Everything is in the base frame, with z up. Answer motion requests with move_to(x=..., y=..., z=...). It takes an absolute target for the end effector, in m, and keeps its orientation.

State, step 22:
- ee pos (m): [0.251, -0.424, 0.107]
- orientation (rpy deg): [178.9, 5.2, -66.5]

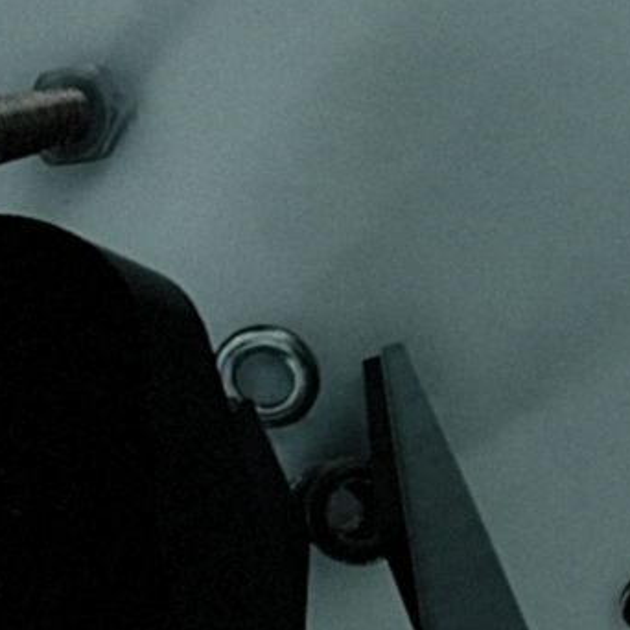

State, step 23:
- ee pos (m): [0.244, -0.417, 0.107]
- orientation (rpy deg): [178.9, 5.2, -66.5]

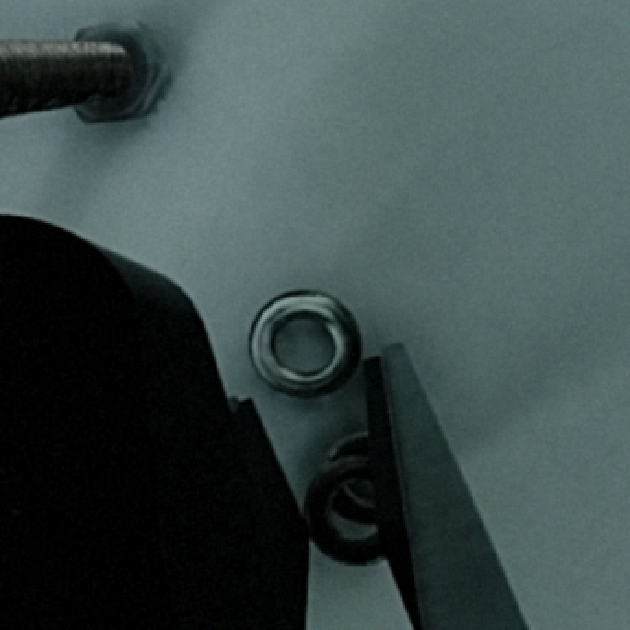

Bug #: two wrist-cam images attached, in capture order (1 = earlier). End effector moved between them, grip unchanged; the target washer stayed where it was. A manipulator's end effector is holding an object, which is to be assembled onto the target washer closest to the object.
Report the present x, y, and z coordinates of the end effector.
[0.244, -0.417, 0.107]
